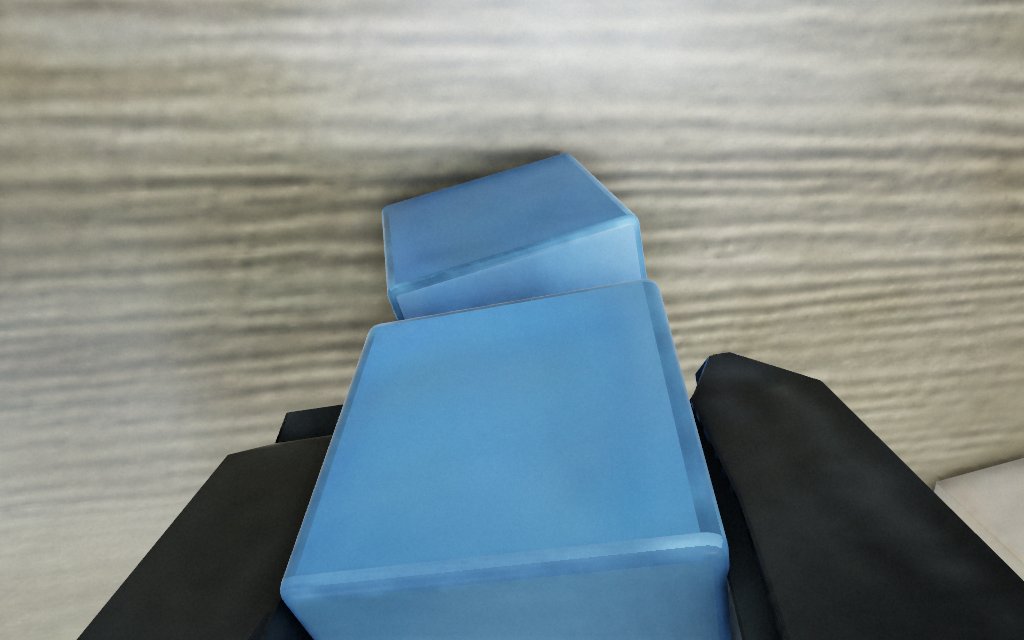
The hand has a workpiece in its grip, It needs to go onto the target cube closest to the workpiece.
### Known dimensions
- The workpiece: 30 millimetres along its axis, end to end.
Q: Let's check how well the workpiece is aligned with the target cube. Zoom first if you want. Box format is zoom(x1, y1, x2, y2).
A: zoom(250, 10, 880, 640)
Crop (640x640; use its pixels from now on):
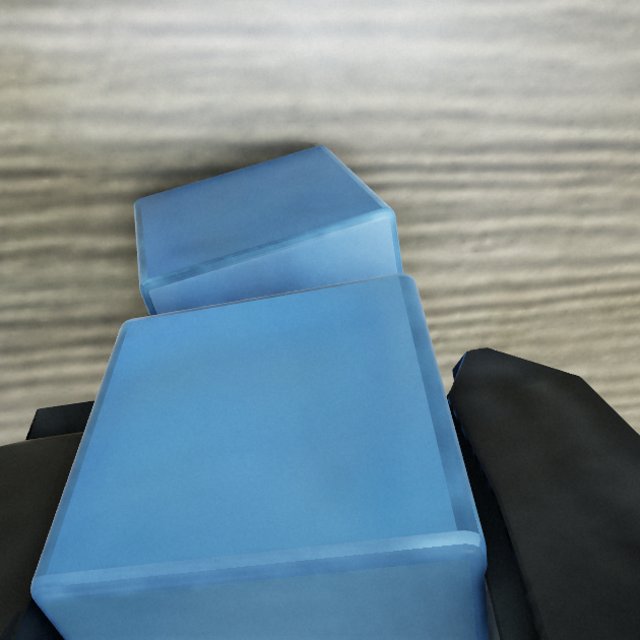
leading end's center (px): [290, 398]
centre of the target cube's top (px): [296, 355]
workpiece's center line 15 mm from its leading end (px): [289, 513]
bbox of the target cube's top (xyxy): [135, 204, 426, 481]
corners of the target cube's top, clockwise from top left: [135, 285], [397, 204], [426, 411], [212, 481]
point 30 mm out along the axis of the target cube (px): [381, 547]
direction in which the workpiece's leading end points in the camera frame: [0.03, -0.59, 0.80]
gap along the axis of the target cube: 9.0 mm
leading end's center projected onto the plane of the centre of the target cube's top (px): [273, 354]
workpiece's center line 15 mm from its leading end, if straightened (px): [328, 496]

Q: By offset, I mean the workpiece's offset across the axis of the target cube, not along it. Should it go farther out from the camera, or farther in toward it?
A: Farther out from the camera, 1.4 mm.

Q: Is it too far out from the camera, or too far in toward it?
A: Too far in toward the camera, 1.4 mm.

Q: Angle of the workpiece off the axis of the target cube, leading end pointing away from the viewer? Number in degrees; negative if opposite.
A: -3

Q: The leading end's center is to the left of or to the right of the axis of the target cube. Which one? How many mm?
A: left, 2.6 mm

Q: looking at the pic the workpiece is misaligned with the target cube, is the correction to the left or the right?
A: to the right

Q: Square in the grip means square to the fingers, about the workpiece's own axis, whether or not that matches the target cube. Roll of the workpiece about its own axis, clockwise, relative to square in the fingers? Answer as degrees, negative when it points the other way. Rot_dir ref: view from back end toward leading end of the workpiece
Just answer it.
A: 0

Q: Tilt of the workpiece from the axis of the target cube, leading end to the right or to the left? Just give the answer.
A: right

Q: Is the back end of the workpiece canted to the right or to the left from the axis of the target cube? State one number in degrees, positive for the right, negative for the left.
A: -15

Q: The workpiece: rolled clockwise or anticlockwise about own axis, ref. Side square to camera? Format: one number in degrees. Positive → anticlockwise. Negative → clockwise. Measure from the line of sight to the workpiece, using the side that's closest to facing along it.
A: 12
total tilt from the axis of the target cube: 15 degrees
